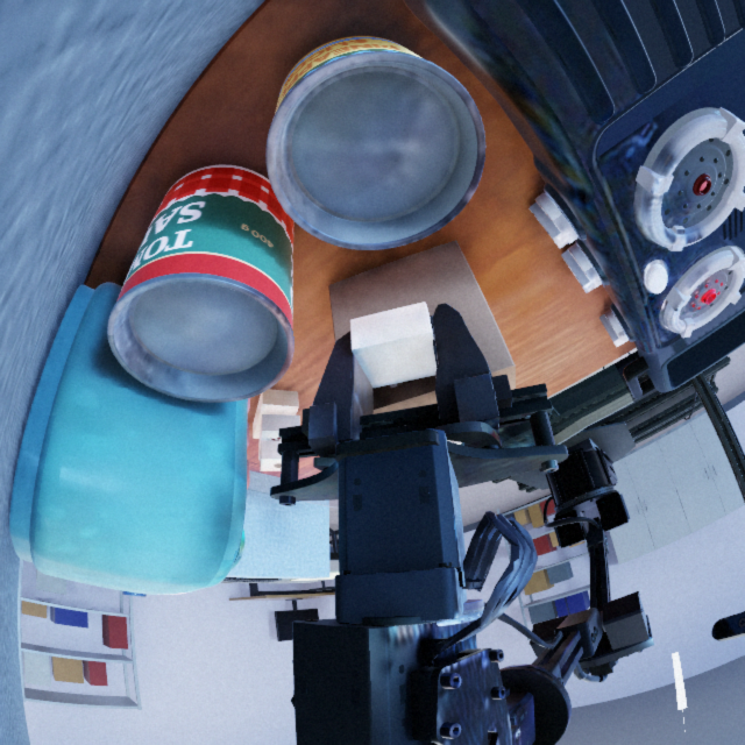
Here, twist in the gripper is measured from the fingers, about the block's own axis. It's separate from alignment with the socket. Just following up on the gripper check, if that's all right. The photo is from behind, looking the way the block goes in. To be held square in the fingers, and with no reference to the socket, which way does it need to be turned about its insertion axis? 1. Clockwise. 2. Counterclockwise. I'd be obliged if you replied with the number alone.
1
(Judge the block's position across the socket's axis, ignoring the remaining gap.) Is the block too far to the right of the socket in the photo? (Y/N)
N
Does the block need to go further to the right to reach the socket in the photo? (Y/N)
Y
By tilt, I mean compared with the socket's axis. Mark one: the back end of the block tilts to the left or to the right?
right
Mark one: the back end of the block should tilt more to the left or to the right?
left
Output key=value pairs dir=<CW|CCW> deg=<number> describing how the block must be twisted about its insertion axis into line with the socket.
dir=CCW deg=5
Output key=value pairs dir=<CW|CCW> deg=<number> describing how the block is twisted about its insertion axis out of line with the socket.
dir=CW deg=5
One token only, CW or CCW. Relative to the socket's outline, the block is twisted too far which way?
CW
